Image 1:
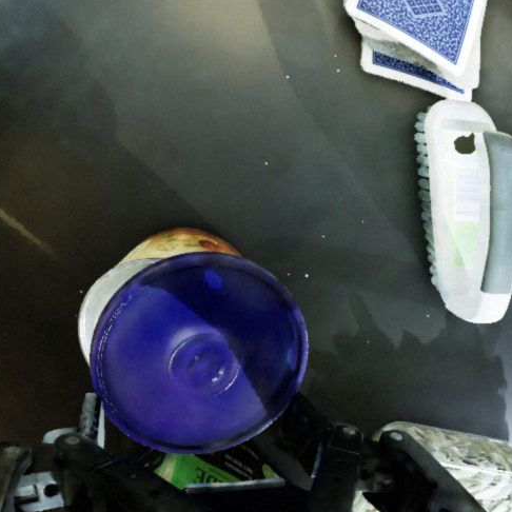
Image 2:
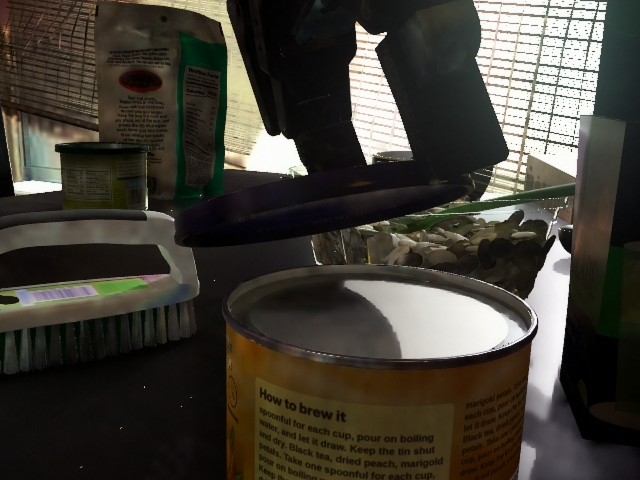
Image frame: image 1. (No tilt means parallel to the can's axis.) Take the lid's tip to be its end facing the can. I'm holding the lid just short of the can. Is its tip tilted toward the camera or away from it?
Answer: Away from the camera.
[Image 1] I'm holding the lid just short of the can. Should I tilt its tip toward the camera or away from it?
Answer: Toward the camera.
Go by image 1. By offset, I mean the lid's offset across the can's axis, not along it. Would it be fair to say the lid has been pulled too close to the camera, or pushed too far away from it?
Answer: pulled
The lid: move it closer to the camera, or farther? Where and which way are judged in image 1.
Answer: Farther
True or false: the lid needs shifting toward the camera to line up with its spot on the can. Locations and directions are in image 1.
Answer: False
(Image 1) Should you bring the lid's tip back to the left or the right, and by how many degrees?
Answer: The right, 17°
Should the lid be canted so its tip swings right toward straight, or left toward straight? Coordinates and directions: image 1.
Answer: Right
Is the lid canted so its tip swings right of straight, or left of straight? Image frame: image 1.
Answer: Left
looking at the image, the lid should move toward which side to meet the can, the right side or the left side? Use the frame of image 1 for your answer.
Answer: the left side
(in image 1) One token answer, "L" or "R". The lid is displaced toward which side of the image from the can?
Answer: R
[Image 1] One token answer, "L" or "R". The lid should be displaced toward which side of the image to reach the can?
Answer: L
